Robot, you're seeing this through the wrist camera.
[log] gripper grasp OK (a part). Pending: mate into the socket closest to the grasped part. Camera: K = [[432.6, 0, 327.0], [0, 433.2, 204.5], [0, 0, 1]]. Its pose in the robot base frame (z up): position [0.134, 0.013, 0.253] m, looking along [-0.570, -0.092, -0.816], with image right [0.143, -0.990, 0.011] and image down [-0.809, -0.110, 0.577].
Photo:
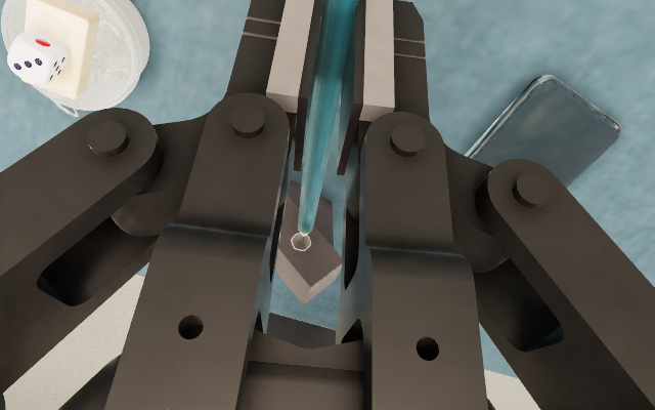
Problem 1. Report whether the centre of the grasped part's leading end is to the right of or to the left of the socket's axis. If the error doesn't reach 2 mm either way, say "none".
none
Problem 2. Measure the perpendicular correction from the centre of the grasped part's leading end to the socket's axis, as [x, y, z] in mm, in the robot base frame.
[0.0, 0.6, 0.1]
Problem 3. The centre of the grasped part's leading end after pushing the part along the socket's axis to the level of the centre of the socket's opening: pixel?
[302, 241]
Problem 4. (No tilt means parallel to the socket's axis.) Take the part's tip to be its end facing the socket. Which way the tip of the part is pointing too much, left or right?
It points too much to the right.
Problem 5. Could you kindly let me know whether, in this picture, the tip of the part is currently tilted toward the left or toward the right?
The tip is tilted toward the right.
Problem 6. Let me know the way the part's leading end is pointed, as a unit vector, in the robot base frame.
[-0.84, -0.03, -0.54]
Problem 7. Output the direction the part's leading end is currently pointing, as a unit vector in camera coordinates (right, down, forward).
[-0.10, 0.37, 0.92]
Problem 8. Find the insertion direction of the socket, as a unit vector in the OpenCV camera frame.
[-0.17, 0.49, 0.85]
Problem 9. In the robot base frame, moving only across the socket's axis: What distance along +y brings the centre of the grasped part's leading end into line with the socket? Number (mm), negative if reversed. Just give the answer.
1
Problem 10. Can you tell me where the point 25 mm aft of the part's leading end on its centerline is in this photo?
[306, 219]
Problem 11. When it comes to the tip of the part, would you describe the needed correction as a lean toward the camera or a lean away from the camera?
Toward
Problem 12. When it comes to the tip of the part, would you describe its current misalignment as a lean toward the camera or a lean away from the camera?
Away
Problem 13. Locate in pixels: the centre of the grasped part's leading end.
[303, 236]
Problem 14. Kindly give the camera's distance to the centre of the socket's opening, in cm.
22.2 cm
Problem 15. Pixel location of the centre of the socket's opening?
[301, 241]
